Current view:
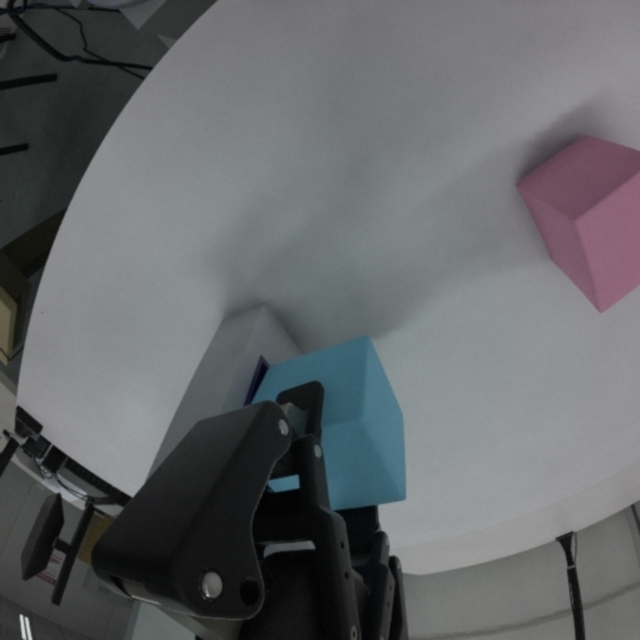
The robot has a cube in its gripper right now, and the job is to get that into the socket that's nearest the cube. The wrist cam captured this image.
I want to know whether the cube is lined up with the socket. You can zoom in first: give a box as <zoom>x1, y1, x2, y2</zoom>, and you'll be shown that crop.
<zoom>180, 320, 430, 570</zoom>
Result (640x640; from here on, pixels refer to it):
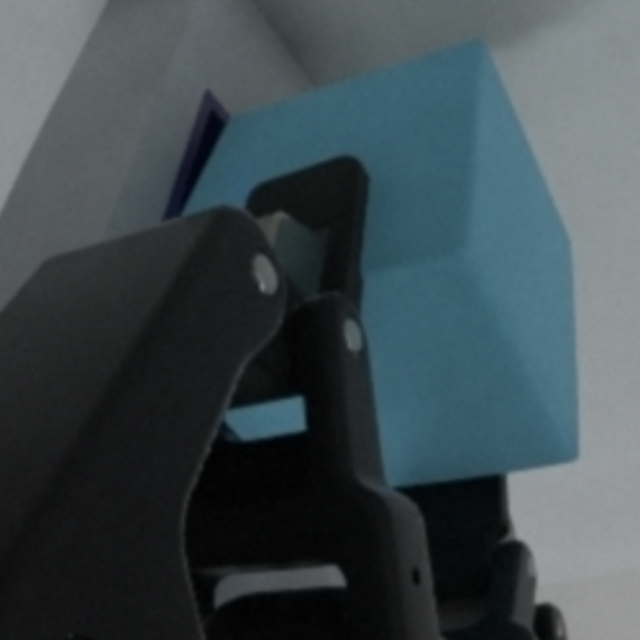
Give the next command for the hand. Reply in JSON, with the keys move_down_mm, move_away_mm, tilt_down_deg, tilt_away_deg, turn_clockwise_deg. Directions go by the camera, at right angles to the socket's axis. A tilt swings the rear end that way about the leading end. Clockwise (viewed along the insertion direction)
{"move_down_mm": -2.5, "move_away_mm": 8.0, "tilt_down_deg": 0, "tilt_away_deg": -1, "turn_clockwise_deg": -11}
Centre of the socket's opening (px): (258, 293)
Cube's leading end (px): (259, 304)
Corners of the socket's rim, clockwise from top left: (211, 106), (339, 256), (309, 470), (137, 344)
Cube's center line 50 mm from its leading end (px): (483, 257)
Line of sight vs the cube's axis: 58 degrees
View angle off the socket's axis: 57 degrees
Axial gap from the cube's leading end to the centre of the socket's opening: 0.5 cm
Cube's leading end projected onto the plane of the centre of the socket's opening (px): (241, 307)
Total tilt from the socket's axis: 1 degree
